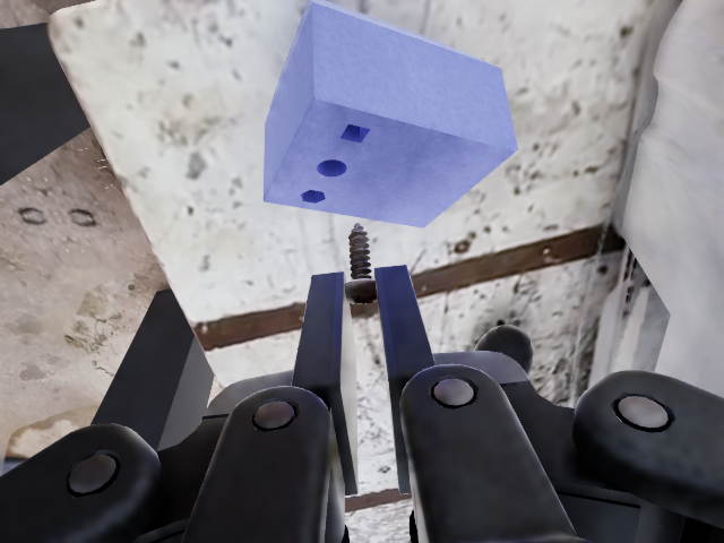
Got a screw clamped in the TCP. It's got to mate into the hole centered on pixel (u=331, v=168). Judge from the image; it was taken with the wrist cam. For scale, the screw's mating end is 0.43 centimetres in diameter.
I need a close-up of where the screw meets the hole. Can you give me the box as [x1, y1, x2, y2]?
[240, 100, 480, 340]
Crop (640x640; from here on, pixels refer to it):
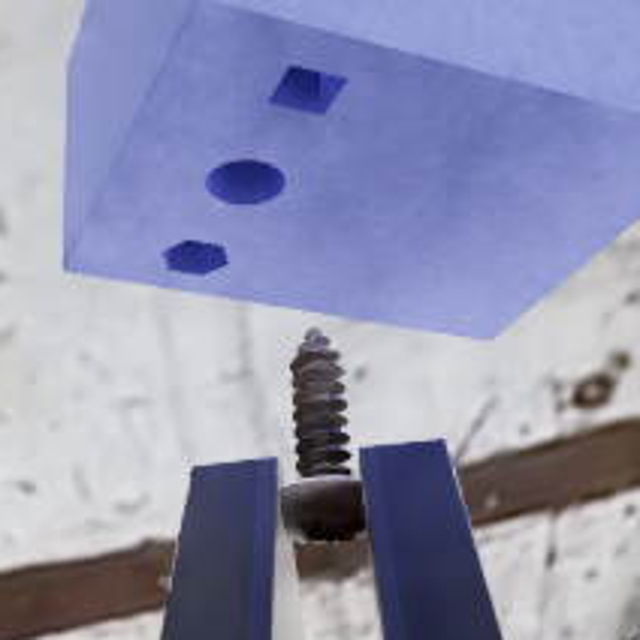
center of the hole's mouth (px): (245, 183)
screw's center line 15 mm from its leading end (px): (325, 509)
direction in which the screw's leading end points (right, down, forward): [-0.06, -0.92, 0.38]
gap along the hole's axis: 13 mm
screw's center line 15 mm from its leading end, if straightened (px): (323, 510)
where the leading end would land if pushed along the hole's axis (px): (305, 192)
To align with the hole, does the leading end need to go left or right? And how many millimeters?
left, 5 mm
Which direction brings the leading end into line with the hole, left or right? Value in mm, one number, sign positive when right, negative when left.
-5
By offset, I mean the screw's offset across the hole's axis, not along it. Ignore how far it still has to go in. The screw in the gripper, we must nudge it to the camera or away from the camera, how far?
To the camera, 2 mm.
